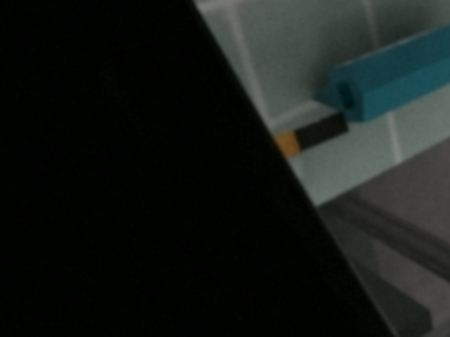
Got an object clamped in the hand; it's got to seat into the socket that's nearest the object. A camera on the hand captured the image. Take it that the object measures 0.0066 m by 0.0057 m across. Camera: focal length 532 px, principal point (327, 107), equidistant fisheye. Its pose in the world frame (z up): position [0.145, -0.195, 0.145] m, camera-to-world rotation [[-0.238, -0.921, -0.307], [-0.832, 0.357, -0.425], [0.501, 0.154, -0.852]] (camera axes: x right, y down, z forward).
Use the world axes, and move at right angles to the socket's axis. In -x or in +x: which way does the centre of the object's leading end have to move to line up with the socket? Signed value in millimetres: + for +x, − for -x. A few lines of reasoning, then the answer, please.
Move down in the image ≈ -6.4 mm, along [-0.93, 0.00, 0.36]
Move away from the camera ≈ -0.2 mm, along [-0.36, 0.00, -0.93]
x: -6.4 × -0.93 + -0.2 × -0.36 = 6.0 mm
So: 6.0

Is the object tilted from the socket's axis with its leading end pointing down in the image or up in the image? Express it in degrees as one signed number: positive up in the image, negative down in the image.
-2

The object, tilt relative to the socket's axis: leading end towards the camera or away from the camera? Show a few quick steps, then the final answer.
Leading end at (342, 122)
20 mm back along its center line: (284, 145)
If it were straight, that would be at (280, 150)
The difference has a component of 4.7 px towards the camera
At about 1.24 px/mm, that's 4.7 / 1.24 = 3.8 mm
Its tail end leans asin(3.8 / 20) = 11° that way, so its leading end points away from the camera
So: Away

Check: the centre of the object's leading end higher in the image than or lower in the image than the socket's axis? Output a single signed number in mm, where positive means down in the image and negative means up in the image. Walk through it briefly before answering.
Leading end at (342, 122), socket at (346, 95)
Gap along the axis ≈ 4.4 mm
Pushed straight in, it lands at (354, 116)
Its miss has a component of 22.6 px down in the image
Scale that way ≈ 3.52 px/mm
Offset = 22.6 / 3.52 = 6.4 mm
So: 6.4

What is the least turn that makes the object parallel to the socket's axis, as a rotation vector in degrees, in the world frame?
[-9, 0, 6]

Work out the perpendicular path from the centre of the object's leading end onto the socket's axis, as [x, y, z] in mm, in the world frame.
[6.1, 0.0, -2.1]

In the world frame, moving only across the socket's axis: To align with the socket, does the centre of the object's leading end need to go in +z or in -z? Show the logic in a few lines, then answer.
Move down in the image ≈ -6.4 mm, along [-0.93, 0.00, 0.36]
Move away from the camera ≈ -0.2 mm, along [-0.36, 0.00, -0.93]
z: -6.4 × 0.36 + -0.2 × -0.93 = -2.1 mm
So: -z
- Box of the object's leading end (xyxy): [332, 109, 351, 134]
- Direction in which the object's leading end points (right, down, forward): [0.76, -0.28, 0.59]
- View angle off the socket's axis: 62°
